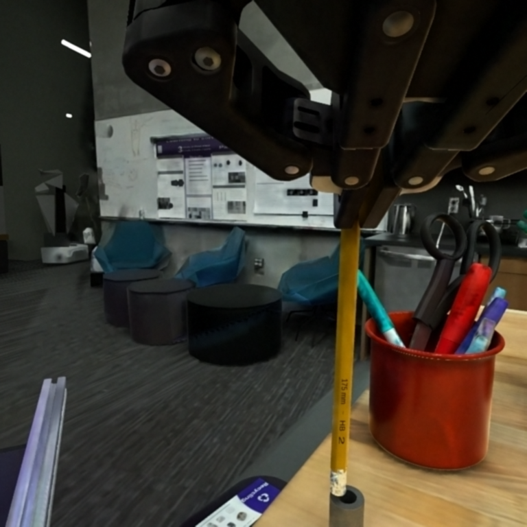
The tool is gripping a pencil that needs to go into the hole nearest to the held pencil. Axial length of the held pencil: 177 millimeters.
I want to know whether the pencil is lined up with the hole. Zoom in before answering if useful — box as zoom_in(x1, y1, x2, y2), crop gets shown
zoom_in(300, 420, 400, 520)
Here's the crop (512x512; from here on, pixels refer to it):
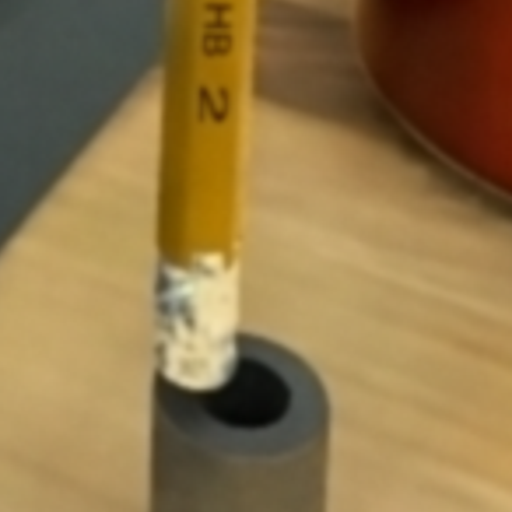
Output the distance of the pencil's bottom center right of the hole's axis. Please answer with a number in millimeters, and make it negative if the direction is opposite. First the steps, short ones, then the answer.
Bottom at (194, 359), hole at (240, 391)
Gap along the axis ≈ 4.0 mm
Pushed straight in, it lands at (193, 397)
Its miss has a component of 47.2 px left
Scale that way ≈ 10.9 px/mm
Offset = 47.2 / 10.9 = 4.3 mm
=> -4.3
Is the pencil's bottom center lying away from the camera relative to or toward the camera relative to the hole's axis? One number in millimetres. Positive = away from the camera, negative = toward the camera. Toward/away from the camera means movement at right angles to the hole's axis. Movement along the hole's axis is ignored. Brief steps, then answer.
Bottom at (194, 359), hole at (240, 391)
Gap along the axis ≈ 4.0 mm
Pushed straight in, it lands at (193, 397)
Its miss has a component of 12.3 px toward the camera
Scale that way ≈ 7.65 px/mm
Offset = 12.3 / 7.65 = 1.6 mm
=> -1.6
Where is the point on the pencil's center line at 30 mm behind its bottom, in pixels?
(208, 73)
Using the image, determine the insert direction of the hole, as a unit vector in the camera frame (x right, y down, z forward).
[0.01, 0.98, 0.18]
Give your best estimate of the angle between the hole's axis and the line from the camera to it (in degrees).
51 deg
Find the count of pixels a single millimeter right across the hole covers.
10.9
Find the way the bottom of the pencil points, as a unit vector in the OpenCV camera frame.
[0.00, 0.98, 0.20]
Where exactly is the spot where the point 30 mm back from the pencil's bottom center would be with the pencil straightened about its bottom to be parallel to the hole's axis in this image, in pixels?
(203, 67)
